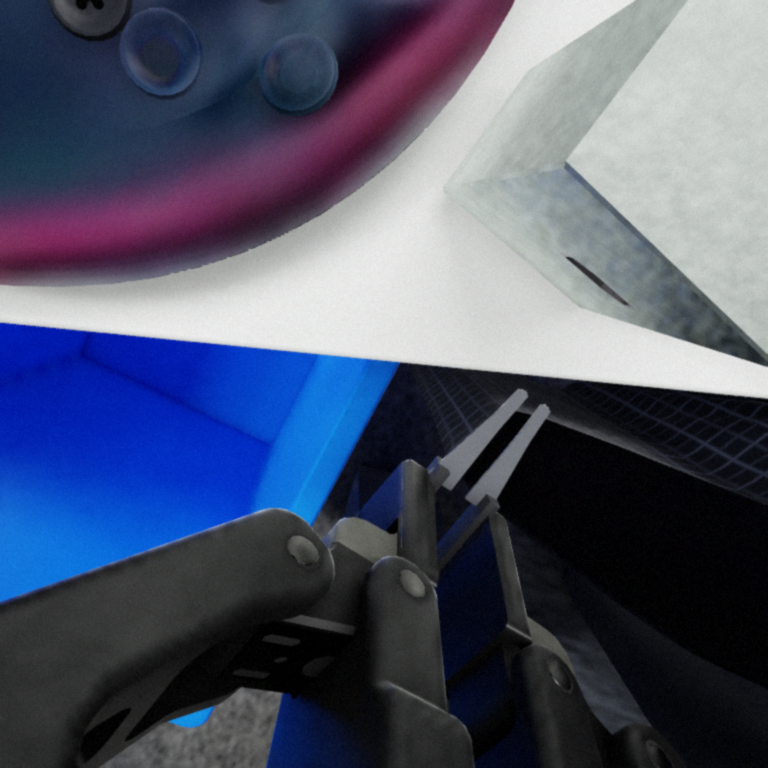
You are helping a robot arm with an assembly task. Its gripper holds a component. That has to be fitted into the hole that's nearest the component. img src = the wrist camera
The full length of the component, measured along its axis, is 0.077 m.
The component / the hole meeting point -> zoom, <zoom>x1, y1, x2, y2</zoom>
<zoom>308, 120, 768, 580</zoom>
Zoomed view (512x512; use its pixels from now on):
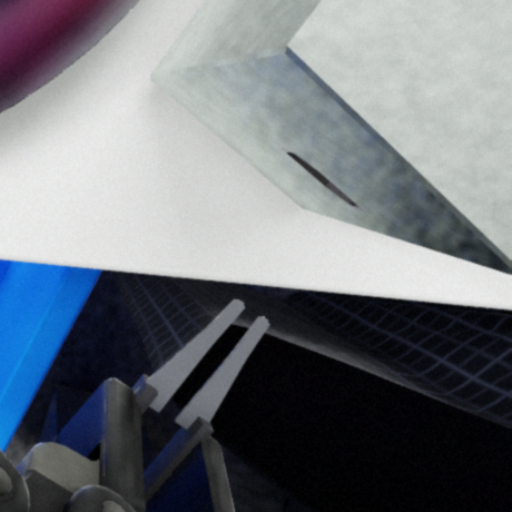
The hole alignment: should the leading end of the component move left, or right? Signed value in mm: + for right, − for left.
-5.4
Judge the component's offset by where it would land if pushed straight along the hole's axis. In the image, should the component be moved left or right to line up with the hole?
Left
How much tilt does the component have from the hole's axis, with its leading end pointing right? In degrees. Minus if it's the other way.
+0.1
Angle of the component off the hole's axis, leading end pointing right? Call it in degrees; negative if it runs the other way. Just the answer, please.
+0.1
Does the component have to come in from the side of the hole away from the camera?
No
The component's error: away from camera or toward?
Toward the camera.
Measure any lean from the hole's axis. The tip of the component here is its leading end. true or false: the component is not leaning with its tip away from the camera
true
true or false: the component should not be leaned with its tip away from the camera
false
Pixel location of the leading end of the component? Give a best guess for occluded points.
(253, 309)
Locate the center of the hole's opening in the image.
(322, 179)
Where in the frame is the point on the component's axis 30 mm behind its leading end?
(160, 423)
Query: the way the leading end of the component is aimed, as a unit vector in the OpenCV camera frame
[0.58, -0.79, -0.21]
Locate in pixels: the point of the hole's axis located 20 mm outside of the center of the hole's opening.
(256, 262)
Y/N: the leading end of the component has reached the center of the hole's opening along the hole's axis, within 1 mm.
No
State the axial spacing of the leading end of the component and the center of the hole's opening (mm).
27.8 mm
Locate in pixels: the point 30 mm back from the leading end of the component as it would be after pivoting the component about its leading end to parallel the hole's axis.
(158, 426)
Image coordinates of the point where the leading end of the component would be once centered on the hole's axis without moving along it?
(231, 293)
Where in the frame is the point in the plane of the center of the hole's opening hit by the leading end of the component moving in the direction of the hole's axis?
(348, 193)
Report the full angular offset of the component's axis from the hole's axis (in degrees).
3.8°
